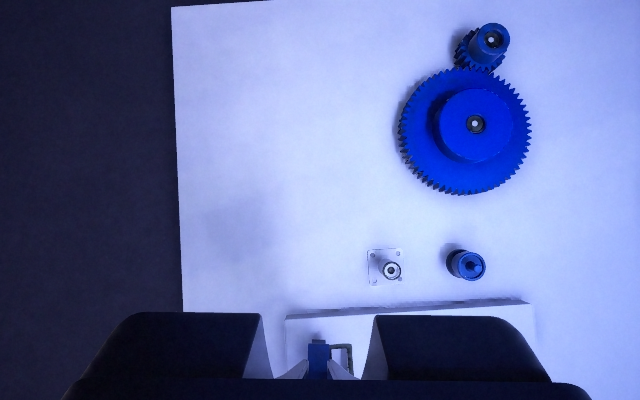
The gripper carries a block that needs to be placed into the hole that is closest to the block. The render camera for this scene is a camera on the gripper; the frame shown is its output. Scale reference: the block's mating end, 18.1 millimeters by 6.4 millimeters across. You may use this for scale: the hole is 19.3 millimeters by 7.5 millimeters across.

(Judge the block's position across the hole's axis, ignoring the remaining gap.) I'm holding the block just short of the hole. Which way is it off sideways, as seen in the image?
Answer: Left.

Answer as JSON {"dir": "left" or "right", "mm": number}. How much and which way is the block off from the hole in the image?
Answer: {"dir": "left", "mm": 10}

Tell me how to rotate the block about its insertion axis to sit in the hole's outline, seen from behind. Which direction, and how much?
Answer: Counterclockwise, 6 degrees

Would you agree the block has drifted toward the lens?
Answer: Yes

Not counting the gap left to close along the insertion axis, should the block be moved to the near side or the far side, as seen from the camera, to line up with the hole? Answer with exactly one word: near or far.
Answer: far

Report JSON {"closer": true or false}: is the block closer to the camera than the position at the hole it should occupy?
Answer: {"closer": true}
